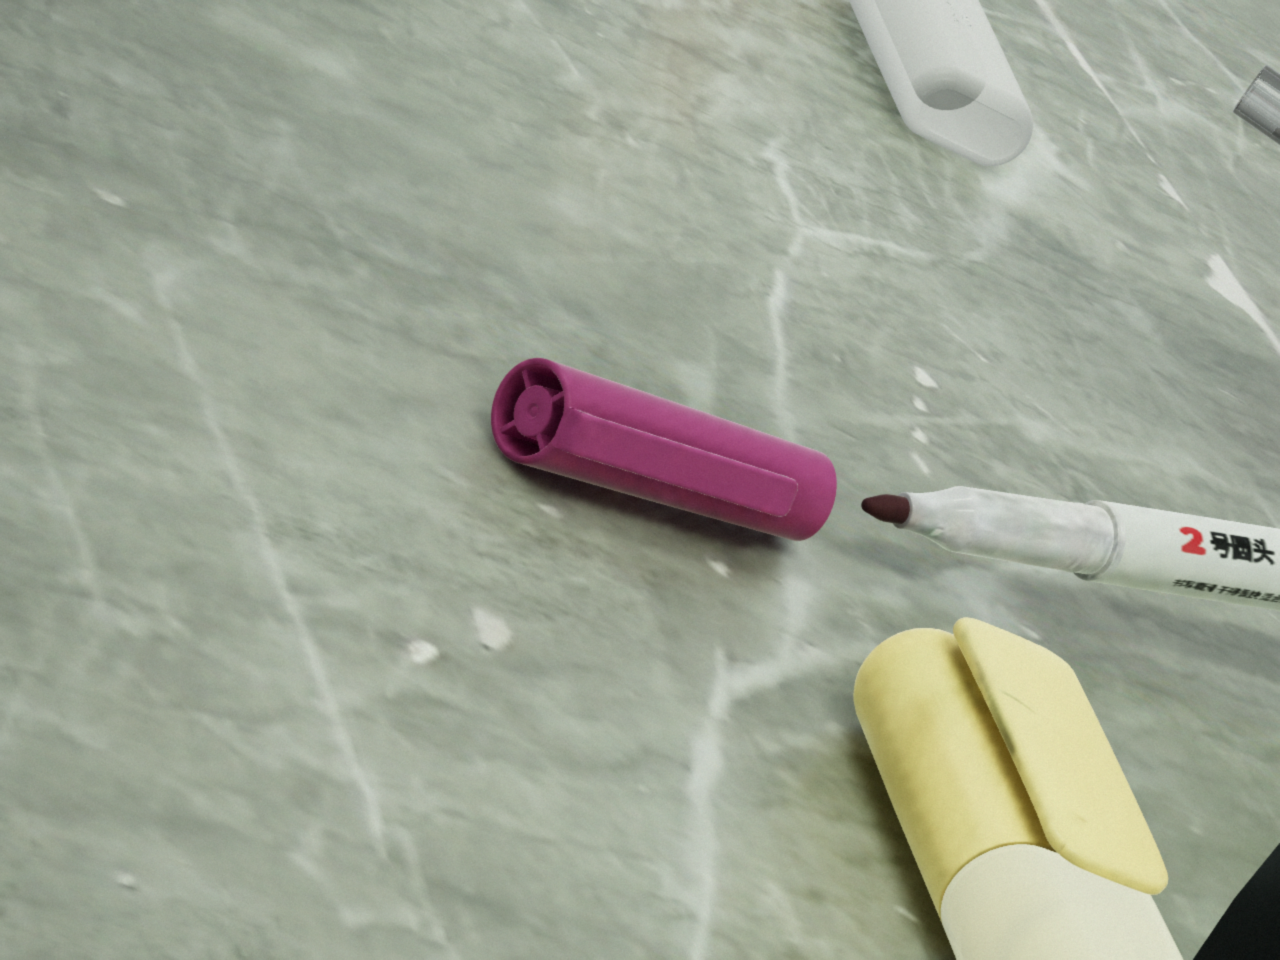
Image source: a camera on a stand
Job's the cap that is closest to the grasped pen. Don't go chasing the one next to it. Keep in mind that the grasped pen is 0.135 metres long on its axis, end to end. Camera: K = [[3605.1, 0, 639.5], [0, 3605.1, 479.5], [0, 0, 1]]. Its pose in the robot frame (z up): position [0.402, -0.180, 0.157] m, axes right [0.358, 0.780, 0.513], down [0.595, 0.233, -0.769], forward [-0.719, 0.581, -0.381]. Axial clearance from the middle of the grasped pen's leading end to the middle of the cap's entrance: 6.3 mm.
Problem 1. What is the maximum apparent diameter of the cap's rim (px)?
80 px
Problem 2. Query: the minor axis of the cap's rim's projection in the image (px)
49 px
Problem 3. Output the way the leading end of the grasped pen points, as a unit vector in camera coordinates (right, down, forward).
[-0.83, -0.13, -0.55]
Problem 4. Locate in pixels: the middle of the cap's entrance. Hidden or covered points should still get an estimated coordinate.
[806, 496]
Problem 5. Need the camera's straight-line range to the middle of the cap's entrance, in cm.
41.9 cm
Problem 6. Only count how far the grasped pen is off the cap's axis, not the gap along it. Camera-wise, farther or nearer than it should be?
Nearer
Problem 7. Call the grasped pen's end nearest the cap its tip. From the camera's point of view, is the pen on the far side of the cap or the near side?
The near side
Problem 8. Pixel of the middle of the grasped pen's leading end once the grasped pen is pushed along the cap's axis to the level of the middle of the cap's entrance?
[822, 491]
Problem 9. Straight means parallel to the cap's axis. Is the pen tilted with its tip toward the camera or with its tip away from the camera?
It's tilted 2° with its tip away from the camera.
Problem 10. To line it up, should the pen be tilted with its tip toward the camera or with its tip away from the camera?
Tilt it 2° with its tip toward the camera.
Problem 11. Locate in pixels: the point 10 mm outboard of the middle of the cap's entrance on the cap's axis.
[870, 516]
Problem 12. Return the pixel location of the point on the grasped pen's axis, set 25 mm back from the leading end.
[1027, 530]
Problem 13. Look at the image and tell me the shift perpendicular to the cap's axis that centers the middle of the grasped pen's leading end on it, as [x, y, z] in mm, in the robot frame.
[-1.8, 0.0, -2.1]
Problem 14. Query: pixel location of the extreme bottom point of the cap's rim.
[794, 534]
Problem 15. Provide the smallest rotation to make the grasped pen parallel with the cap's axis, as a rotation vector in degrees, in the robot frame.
[-7, 0, -1]
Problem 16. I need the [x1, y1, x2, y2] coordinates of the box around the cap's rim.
[780, 457, 833, 535]
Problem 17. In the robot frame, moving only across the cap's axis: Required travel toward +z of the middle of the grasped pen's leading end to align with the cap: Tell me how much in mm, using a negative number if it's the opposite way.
-2.1
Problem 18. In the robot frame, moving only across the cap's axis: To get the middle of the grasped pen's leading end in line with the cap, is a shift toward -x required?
yes
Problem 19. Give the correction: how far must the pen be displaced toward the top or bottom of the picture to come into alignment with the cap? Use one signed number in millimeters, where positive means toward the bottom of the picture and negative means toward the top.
+1.1 mm
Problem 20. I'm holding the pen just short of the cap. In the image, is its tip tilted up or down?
Down
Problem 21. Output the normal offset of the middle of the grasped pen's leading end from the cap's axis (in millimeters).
2.8 mm
